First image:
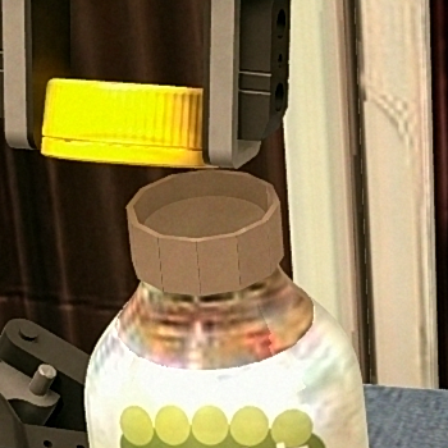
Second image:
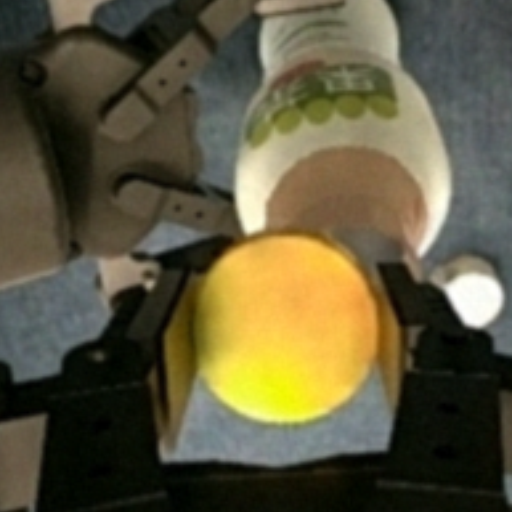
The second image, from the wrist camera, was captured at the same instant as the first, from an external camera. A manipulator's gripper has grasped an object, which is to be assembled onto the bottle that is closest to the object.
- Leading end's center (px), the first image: (131, 161)
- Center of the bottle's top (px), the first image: (203, 204)
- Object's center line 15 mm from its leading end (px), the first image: (136, 92)
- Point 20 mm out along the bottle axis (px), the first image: (196, 122)
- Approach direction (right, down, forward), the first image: [0.04, 0.88, 0.48]
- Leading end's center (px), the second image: (286, 312)
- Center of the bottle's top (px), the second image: (352, 282)
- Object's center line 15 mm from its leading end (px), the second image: (285, 327)
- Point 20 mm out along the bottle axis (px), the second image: (359, 336)
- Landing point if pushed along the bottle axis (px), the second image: (286, 287)
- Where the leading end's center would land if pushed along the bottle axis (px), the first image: (135, 200)
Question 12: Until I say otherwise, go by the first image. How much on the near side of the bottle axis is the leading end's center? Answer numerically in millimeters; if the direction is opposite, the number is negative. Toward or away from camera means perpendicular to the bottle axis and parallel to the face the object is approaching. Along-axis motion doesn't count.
-4.9
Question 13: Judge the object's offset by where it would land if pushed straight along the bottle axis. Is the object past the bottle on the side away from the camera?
Yes
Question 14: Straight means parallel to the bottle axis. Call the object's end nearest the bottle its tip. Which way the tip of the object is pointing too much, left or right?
It points too much to the left.
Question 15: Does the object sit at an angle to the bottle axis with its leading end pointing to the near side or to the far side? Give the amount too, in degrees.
Near side, 24°
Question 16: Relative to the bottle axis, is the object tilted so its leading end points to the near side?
Yes
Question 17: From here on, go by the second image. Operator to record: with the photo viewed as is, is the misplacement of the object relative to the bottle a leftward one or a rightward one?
Leftward
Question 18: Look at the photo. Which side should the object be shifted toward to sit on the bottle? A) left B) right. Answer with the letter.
B
